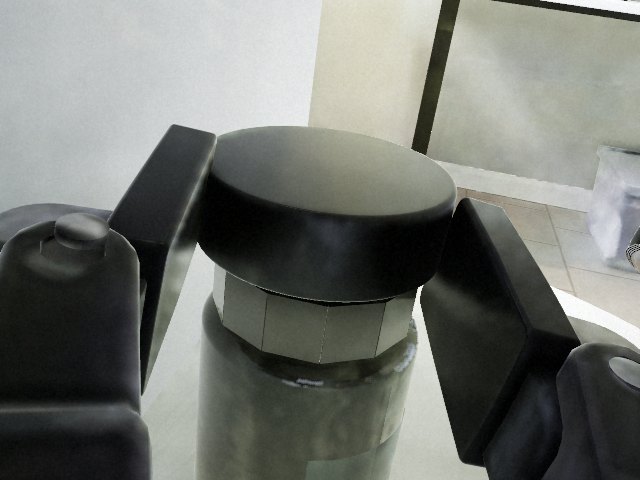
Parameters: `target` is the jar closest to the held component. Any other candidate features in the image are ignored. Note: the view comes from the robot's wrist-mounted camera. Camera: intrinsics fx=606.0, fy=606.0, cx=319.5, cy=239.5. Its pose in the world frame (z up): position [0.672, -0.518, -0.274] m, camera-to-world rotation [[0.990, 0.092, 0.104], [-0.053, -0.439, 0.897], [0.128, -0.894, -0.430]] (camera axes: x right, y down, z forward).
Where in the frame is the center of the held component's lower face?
(318, 237)
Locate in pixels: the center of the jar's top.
(320, 251)
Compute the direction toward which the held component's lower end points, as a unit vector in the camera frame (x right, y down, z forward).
[-0.12, 0.89, 0.44]
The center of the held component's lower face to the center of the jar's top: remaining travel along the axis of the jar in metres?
0.004 m
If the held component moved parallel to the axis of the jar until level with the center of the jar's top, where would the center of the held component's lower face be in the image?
(315, 255)
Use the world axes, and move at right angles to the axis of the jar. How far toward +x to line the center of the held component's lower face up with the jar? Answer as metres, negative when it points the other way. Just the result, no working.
0.001
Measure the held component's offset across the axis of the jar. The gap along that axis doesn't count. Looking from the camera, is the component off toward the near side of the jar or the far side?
Near side
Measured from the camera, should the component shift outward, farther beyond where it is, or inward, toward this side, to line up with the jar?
Outward
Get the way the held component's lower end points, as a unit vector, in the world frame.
[0.01, 0.02, -1.00]
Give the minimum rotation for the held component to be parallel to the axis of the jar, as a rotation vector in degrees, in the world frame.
[-1, 1, 0]
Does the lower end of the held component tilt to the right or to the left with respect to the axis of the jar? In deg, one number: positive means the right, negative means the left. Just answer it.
0.6
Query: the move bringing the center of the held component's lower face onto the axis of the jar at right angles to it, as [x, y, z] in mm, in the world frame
[1.0, 2.0, 0.0]
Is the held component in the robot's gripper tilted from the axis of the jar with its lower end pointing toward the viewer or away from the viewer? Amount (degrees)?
away, 1.0°
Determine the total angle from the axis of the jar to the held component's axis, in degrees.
1.1°
